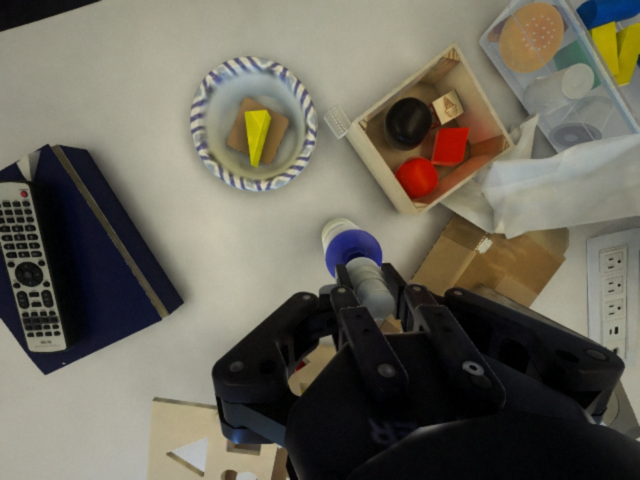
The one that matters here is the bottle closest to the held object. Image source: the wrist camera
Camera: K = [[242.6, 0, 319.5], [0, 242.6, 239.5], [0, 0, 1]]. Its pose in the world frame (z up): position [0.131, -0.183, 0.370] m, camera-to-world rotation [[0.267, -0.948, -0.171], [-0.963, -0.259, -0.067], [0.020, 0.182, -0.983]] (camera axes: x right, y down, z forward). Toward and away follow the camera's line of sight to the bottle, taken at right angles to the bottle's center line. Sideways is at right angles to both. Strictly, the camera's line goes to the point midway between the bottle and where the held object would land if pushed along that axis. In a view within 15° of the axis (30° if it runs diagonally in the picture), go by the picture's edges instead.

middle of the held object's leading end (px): (361, 275)
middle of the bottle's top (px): (357, 263)
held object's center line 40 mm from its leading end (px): (374, 298)
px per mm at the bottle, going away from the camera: 1.2
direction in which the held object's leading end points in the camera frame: [-0.02, -0.18, 0.98]
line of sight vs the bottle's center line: 19 degrees
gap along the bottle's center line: 22 mm
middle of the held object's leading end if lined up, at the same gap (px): (362, 272)
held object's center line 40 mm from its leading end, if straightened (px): (374, 299)
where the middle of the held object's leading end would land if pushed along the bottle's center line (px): (356, 266)

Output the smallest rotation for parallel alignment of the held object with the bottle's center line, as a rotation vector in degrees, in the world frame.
[0, 0, 0]

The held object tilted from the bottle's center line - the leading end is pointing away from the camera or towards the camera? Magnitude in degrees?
0 degrees

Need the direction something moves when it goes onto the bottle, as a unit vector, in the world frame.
[0.00, 0.00, -1.00]

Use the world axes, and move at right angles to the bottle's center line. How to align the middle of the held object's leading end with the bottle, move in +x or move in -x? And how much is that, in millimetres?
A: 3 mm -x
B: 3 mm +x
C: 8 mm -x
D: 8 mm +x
B
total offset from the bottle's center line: 3 mm
